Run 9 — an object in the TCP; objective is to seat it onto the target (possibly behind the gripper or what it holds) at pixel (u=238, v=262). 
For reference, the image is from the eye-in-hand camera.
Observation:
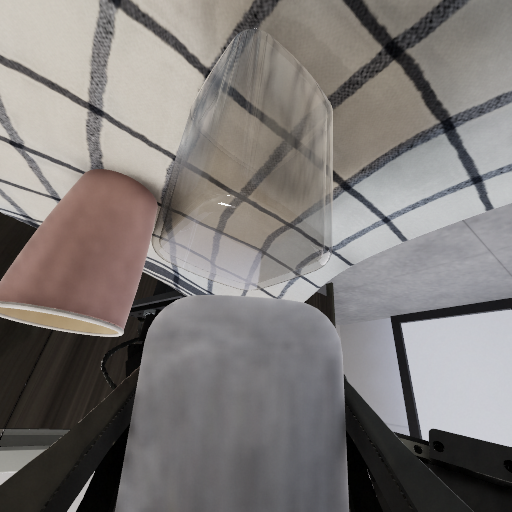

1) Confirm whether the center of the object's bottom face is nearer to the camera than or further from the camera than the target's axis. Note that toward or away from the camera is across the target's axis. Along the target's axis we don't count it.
Further
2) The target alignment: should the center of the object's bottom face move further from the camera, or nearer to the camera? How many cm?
0.50 cm nearer
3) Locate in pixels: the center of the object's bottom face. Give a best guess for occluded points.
(247, 298)
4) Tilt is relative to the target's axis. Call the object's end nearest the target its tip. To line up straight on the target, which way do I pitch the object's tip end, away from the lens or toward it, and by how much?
Away from the lens, 16°
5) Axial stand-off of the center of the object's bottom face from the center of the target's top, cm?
1.21 cm
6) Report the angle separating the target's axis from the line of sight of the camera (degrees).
63
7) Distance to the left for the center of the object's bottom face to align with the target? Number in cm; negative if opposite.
0.54
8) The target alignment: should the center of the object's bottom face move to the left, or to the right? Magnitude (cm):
0.54 cm left
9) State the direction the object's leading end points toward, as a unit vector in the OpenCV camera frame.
[0.06, -0.97, 0.21]
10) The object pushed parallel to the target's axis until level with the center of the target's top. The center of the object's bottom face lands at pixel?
(251, 269)
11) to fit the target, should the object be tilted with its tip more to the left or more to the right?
right
